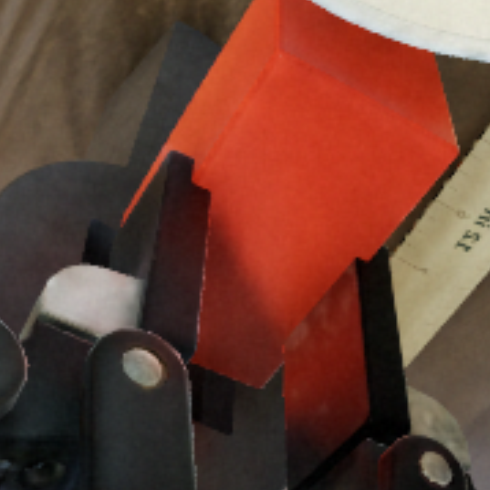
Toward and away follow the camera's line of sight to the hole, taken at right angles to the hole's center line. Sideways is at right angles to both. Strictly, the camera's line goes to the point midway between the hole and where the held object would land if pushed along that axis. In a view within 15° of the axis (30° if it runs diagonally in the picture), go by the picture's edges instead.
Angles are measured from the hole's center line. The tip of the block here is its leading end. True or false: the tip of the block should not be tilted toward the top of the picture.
False
